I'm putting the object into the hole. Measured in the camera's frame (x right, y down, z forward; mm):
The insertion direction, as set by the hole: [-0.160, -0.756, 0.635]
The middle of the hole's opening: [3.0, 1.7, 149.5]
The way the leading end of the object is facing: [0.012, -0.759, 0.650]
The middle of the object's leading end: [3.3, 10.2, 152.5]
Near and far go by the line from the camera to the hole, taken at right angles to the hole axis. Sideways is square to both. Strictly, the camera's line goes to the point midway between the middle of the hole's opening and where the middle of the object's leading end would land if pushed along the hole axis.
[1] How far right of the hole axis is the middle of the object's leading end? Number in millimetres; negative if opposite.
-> -2
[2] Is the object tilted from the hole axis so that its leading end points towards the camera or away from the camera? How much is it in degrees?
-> Away, 2.0 degrees
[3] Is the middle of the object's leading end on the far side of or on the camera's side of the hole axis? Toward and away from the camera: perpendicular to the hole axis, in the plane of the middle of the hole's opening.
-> Far side
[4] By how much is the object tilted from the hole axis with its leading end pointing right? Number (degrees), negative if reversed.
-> 9.7
